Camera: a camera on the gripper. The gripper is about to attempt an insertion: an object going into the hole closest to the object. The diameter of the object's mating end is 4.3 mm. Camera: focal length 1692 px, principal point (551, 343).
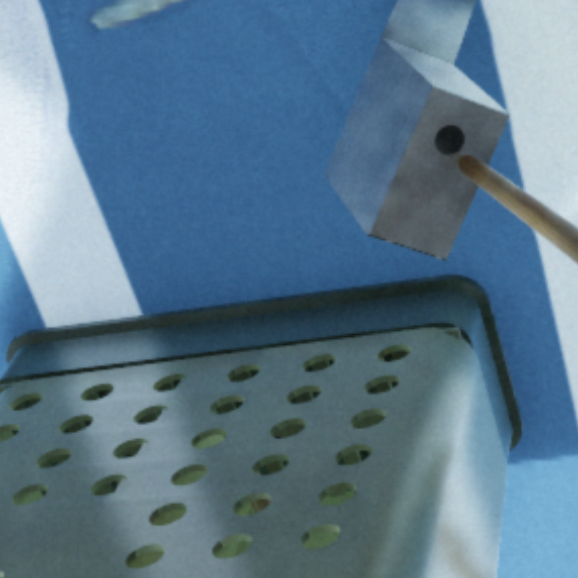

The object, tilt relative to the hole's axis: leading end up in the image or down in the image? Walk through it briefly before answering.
Leading end at (463, 161)
30 mm back along its center line: (521, 203)
If it were straight, that would be at (515, 213)
The difference has a component of 9.0 px up in the image
At about 5.37 px/mm, that's 9.0 / 5.37 = 1.7 mm
Its rear end leans asin(1.7 / 30) = 3° that way, so its leading end points down in the image
Final answer: down
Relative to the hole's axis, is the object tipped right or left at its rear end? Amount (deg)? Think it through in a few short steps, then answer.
Leading end at (463, 161)
30 mm back along its center line: (521, 203)
If it were straight, that would be at (515, 213)
The difference has a component of 6.4 px right
At about 5.45 px/mm, that's 6.4 / 5.45 = 1.2 mm
Its rear end leans asin(1.2 / 30) = 2° that way, so its leading end points left
Final answer: 2 degrees right
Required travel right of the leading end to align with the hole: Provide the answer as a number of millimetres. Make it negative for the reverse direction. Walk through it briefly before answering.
Leading end at (463, 161), hole at (449, 140)
Gap along the axis ≈ 2.4 mm
Pushed straight in, it lands at (460, 157)
Its miss has a component of 9.9 px right
Scale that way ≈ 5.05 px/mm
Offset = 9.9 / 5.05 = 2.0 mm
Final answer: -2.0
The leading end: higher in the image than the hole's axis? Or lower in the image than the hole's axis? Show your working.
Leading end at (463, 161), hole at (449, 140)
Gap along the axis ≈ 2.4 mm
Pushed straight in, it lands at (460, 157)
Its miss has a component of 18.7 px down in the image
Scale that way ≈ 5.01 px/mm
Offset = 18.7 / 5.01 = 3.7 mm
Final answer: lower
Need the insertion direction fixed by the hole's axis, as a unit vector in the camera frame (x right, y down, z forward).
[-0.34, -0.40, 0.85]
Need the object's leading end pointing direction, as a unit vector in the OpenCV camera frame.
[-0.38, -0.34, 0.86]
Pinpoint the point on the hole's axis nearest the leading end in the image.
(453, 143)
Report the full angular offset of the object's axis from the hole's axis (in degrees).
4
